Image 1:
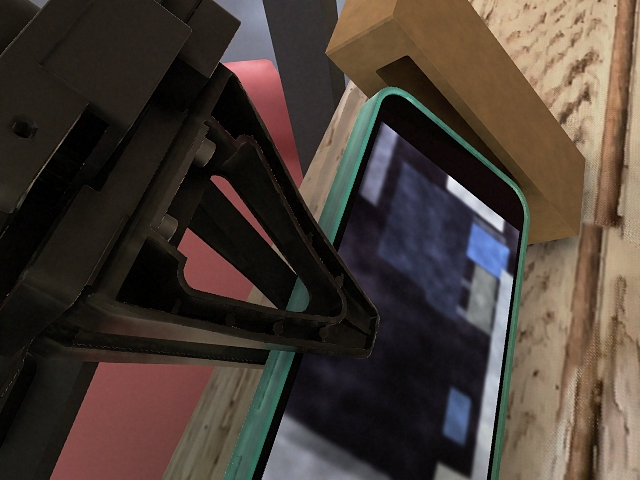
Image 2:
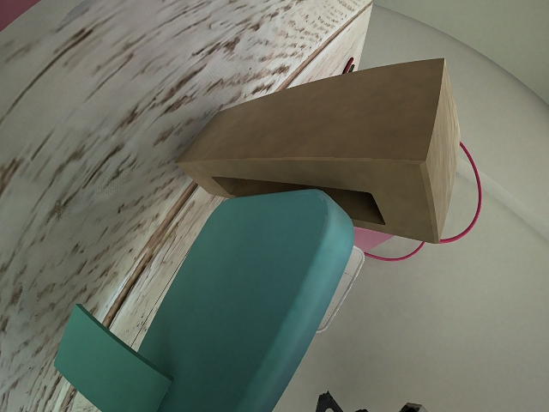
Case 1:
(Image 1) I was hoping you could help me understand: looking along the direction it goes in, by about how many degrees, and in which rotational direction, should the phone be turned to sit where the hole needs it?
11° clockwise
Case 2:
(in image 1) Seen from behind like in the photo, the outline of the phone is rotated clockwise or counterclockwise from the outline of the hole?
counterclockwise
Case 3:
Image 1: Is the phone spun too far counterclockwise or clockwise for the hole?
Counterclockwise
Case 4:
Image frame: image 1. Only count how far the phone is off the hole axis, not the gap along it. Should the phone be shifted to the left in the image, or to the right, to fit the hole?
It should be shifted to the right.
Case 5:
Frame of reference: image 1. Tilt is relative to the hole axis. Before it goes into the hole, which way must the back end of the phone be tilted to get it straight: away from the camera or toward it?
The back end must be tilted 5° away from the camera.
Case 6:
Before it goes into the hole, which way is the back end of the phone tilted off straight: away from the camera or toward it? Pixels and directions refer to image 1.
The back end is tilted 5° toward the camera.
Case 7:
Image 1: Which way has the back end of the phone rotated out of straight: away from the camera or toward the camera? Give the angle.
Toward the camera, 5°
